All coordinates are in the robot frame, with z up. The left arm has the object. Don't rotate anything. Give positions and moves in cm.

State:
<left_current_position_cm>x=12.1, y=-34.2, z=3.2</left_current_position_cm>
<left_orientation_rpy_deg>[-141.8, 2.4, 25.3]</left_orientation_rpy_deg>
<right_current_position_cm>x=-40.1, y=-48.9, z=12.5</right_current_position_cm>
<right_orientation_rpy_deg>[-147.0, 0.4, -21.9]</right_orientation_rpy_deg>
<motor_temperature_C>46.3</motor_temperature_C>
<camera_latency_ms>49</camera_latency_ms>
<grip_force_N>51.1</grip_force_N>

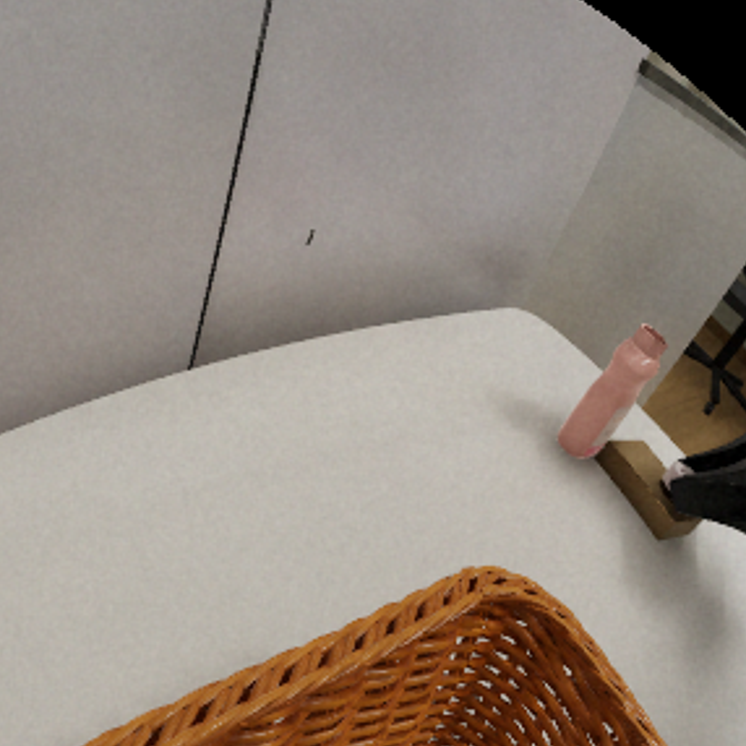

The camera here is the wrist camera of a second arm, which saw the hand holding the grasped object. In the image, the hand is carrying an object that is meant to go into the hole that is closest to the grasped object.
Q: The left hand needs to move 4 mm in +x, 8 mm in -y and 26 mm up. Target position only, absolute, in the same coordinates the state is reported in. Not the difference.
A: x=12.5, y=-35.0, z=5.8

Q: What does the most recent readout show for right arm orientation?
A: [-147.0, 0.4, -21.9]
